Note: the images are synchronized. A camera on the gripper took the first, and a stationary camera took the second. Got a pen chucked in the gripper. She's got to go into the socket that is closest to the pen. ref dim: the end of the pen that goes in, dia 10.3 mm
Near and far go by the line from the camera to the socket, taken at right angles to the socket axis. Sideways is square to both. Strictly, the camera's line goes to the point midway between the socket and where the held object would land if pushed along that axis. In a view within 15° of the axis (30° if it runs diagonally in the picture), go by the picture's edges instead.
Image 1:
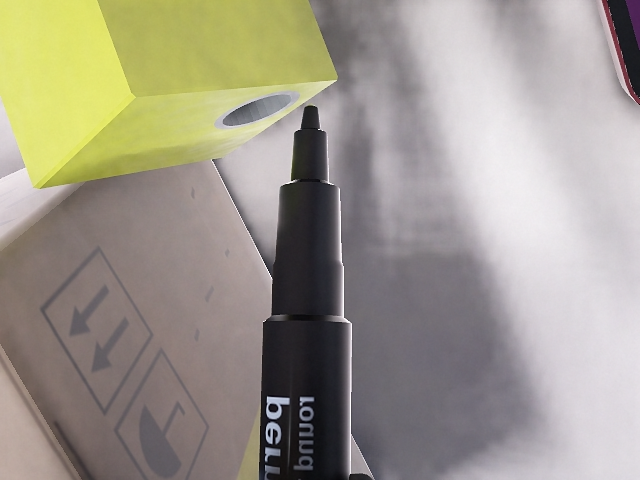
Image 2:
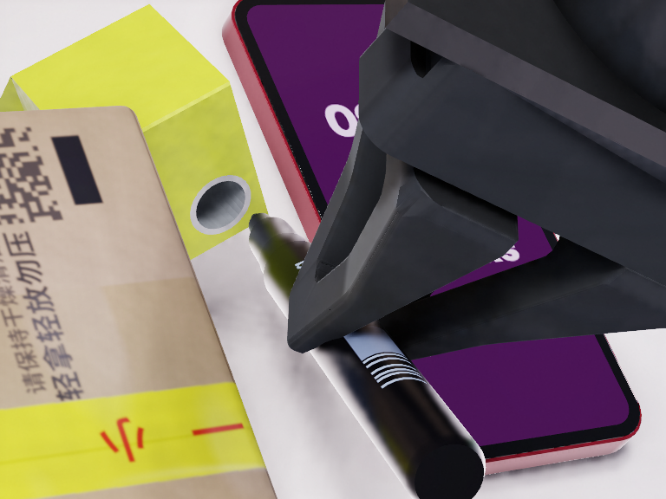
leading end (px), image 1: [311, 102]
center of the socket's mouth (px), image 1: [257, 110]
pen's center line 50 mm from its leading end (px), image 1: [305, 406]
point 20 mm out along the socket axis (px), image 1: [299, 220]
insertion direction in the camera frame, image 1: [-0.35, -0.93, 0.06]
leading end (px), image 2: [254, 216]
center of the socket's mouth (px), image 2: [220, 205]
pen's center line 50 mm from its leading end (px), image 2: [313, 294]
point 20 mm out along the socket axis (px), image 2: [265, 252]
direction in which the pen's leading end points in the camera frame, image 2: [-0.27, -0.33, 0.90]
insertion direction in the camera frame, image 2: [-0.52, -0.52, 0.68]
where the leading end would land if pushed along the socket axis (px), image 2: [250, 212]
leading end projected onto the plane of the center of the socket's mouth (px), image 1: [306, 91]
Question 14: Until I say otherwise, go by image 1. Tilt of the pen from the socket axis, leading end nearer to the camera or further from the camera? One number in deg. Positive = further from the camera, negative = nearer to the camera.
8
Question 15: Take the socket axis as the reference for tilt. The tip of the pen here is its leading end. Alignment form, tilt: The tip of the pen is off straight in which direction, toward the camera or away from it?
The tip is off straight by 8° away from the camera.
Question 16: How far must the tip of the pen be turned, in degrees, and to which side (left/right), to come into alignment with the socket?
21 degrees, left
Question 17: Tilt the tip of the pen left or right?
Left
